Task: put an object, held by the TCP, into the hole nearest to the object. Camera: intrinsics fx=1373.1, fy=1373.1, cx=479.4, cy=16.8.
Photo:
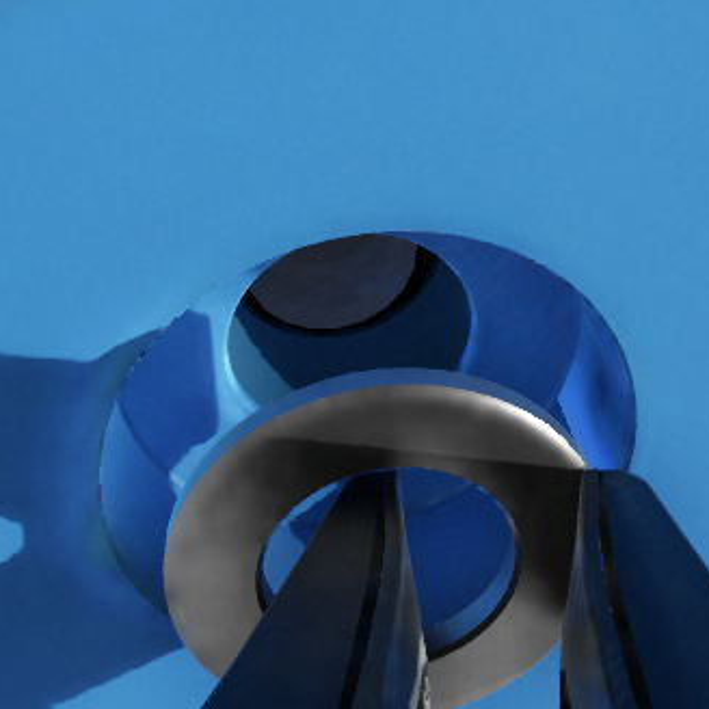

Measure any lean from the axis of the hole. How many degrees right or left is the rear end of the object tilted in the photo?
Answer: 3° left.
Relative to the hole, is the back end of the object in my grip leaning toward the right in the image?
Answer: No
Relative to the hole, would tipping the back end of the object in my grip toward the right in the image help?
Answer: Yes
